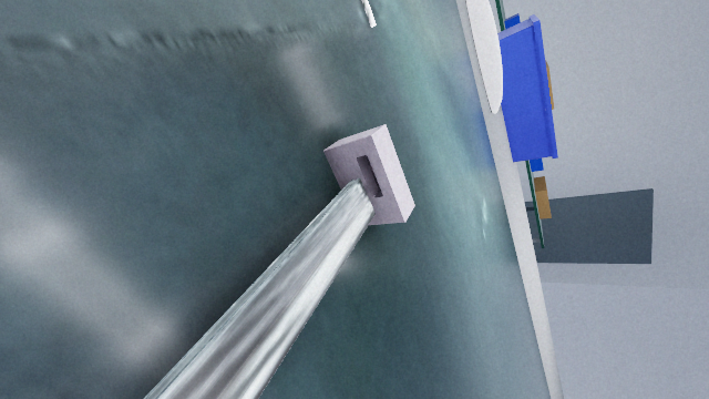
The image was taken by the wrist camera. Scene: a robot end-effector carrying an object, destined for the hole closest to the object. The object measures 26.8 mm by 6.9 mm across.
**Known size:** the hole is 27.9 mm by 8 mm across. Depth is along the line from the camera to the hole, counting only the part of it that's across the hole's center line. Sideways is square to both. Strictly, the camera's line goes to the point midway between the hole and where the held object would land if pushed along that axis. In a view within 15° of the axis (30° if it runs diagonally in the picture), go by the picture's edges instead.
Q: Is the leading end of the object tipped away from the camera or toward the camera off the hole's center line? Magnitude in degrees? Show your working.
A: If it were straight, the object would be seen about 41° from end-on
It's seen about 37° from end-on
Its rear end leans 41 - 37 = 4° toward the camera, so its leading end points away from the camera
Final answer: away, 4°

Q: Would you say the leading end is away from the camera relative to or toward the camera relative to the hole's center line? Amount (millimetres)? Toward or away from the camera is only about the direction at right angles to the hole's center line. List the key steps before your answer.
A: Leading end at x=363, y=197, hole at x=369, y=177
Gap along the axis ≈ 2.6 mm
Pushed straight in, it lands at x=365, y=195
Its miss has a component of 16.3 px away from the camera
Scale that way ≈ 1.26 px/mm
Offset = 16.3 / 1.26 = 12.9 mm
Final answer: away, 12.9 mm

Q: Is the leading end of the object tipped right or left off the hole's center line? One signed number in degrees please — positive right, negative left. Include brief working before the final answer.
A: Leading end at x=363, y=197
50 mm back along its center line: x=325, y=246
If it were straight, that would be at x=319, y=247
The difference has a component of 4.0 px right
At about 2.05 px/mm, that's 4.0 / 2.05 = 2.0 mm
Its rear end leans asin(2.0 / 50) = 2° that way, so its leading end points left
Final answer: -2
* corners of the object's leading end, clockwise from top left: x=350, y=179, x=360, y=177, x=375, y=214, x=366, y=216
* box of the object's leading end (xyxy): [350, 177, 375, 216]
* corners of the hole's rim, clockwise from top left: x=355, y=157, x=366, y=154, x=383, y=196, x=372, y=198
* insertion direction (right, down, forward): [0.46, -0.49, 0.74]
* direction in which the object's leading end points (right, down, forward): [0.39, -0.48, 0.78]
